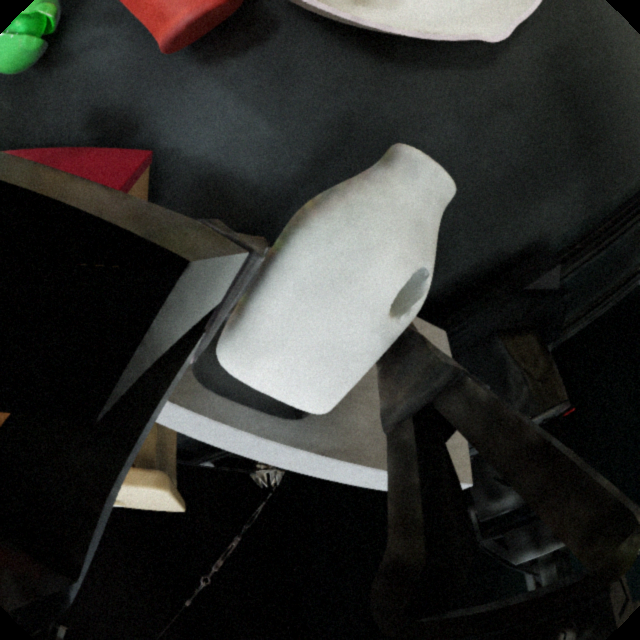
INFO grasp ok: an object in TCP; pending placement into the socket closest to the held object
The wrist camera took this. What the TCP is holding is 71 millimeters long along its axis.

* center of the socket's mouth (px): [260, 363]
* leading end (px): [276, 367]
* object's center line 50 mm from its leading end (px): [377, 229]
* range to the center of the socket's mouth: 10.0 cm
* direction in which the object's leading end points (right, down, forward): [-0.56, 0.75, 0.36]
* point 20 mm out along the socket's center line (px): [280, 327]
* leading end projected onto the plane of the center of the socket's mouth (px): [268, 379]
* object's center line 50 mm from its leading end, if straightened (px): [358, 235]
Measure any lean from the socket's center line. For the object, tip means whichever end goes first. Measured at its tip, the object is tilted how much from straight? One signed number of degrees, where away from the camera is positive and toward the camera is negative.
-20°
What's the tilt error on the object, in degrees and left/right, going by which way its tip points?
5° left
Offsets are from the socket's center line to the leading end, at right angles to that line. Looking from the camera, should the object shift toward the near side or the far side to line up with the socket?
Far side
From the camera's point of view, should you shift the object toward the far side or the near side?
The far side
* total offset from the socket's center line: 6 mm
